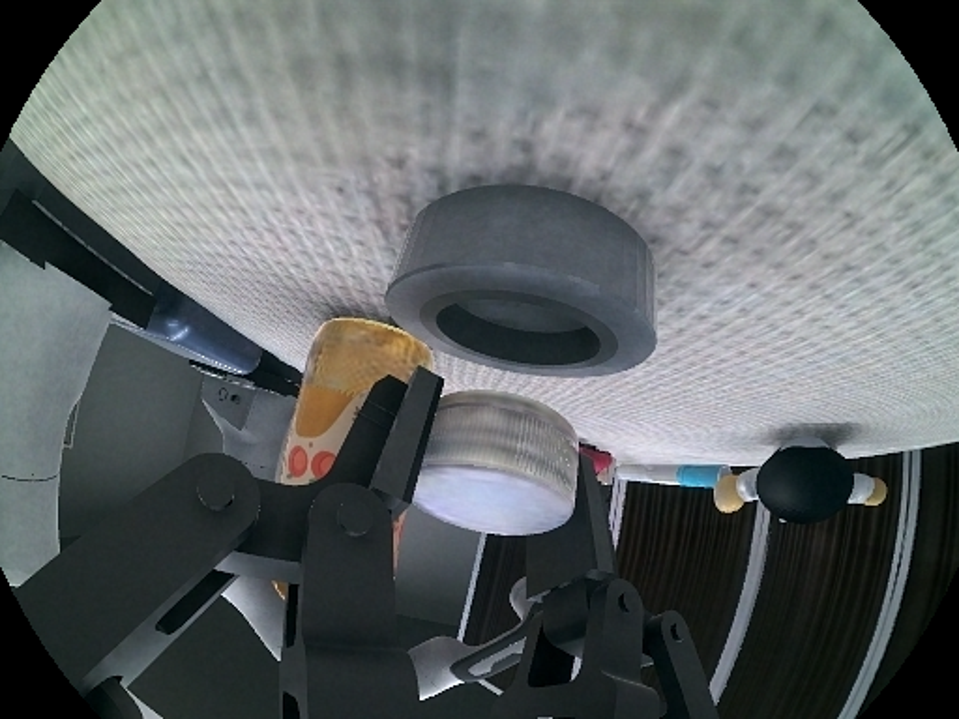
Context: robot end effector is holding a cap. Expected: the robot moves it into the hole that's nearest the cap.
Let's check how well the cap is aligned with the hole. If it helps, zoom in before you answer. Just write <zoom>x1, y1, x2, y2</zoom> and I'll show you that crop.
<zoom>350, 190, 640, 480</zoom>
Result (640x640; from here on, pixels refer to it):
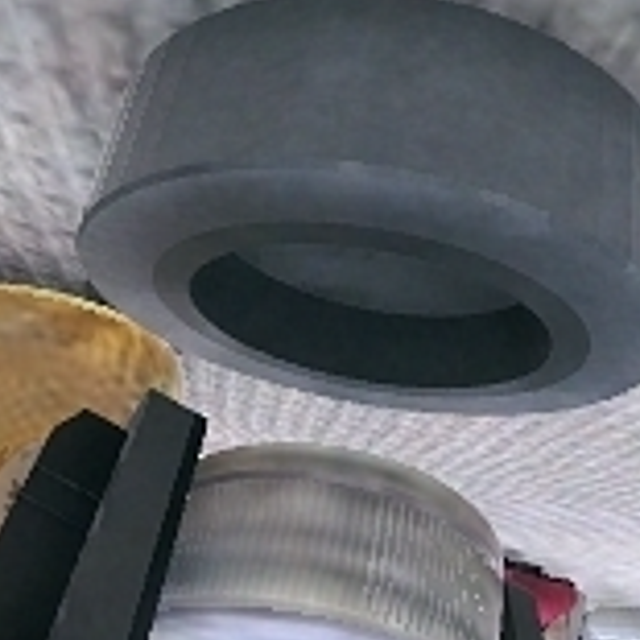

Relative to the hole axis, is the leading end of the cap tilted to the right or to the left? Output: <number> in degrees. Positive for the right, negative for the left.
-0.3
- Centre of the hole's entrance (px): (368, 329)

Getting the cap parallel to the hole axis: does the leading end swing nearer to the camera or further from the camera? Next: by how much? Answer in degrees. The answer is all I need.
28.5° nearer
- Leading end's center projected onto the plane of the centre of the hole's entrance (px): (364, 341)
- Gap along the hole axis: 26.0 mm

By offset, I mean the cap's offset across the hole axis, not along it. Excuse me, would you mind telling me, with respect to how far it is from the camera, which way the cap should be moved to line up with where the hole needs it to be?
Nearer the camera
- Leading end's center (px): (323, 557)
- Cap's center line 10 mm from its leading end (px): (308, 635)
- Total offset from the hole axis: 4.2 mm
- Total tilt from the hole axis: 28.5°
